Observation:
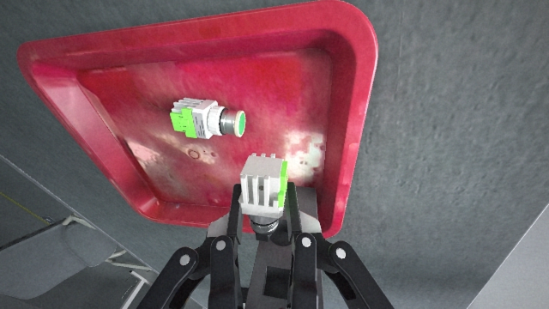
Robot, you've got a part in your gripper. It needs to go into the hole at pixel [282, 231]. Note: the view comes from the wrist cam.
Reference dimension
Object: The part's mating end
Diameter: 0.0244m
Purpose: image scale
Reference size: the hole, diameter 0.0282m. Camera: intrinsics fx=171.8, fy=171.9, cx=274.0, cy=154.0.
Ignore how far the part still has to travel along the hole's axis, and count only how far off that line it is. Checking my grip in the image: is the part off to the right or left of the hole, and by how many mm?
Left, 16.9 mm
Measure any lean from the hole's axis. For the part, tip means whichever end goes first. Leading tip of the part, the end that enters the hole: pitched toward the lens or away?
Toward the lens
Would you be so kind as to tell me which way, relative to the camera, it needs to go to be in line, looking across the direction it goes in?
Away from the camera
